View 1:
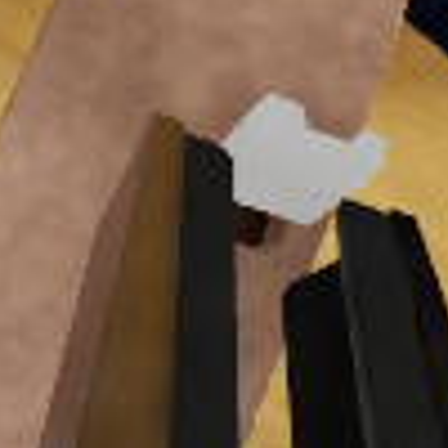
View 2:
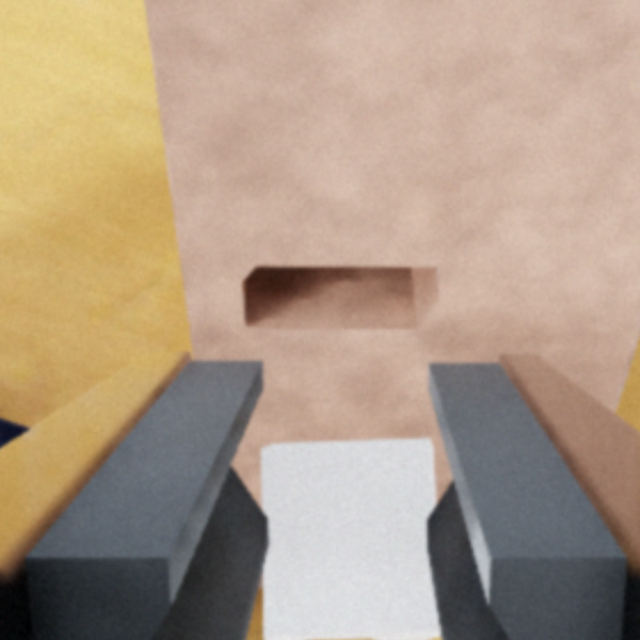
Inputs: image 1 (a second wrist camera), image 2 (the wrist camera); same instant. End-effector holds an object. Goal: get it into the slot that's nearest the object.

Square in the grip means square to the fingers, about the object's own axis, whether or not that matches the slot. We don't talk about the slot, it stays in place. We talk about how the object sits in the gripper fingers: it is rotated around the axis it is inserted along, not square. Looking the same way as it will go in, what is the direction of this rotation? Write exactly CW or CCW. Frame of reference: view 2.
CCW

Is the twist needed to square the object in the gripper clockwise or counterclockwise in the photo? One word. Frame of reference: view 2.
clockwise

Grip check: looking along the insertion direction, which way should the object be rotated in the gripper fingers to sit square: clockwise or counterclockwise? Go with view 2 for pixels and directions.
Clockwise

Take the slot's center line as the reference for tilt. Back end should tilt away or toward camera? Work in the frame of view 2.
toward

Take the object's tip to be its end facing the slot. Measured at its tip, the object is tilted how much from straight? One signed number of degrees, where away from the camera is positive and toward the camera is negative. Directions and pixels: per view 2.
-17.4°

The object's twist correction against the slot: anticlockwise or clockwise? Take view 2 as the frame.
The twist correction is clockwise.

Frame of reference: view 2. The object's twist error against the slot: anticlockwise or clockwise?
The twist error is anticlockwise.
